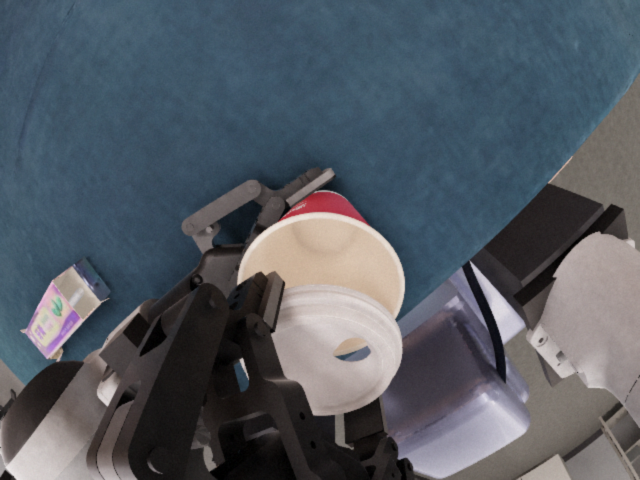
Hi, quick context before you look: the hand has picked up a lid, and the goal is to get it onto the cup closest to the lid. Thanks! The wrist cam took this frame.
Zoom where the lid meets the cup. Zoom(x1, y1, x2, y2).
zoom(50, 90, 440, 480)
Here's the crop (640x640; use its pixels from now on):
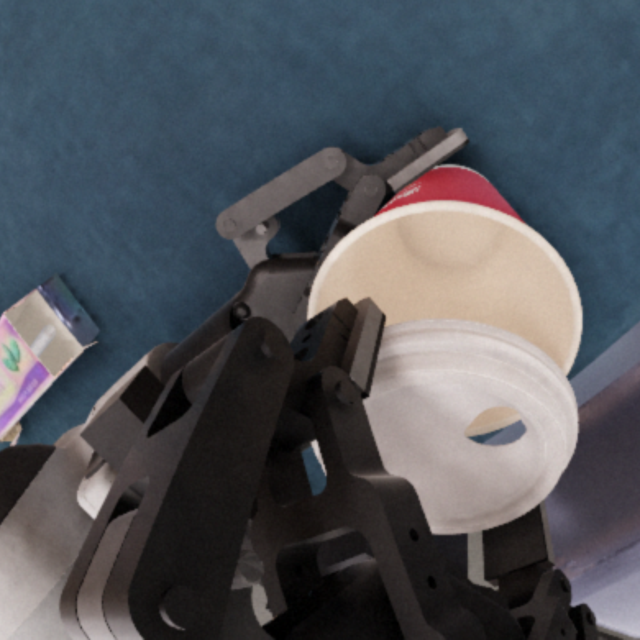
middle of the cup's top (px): (443, 338)
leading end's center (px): (442, 432)
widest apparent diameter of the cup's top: 275 px
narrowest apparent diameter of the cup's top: 235 px
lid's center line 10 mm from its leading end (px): (441, 456)
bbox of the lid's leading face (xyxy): [310, 318, 577, 510]
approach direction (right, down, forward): [0.03, -0.36, 0.93]
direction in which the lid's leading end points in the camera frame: [0.03, -0.38, 0.92]
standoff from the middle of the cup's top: 5.3 mm
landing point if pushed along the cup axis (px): (443, 421)
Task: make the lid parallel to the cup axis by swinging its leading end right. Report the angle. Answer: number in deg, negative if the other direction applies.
0
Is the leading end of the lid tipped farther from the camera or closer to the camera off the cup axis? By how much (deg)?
1° closer
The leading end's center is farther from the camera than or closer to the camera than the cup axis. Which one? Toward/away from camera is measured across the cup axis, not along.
farther
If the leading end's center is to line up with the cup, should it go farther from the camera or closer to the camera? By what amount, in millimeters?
31.2 mm closer
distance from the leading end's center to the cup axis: 31.2 mm
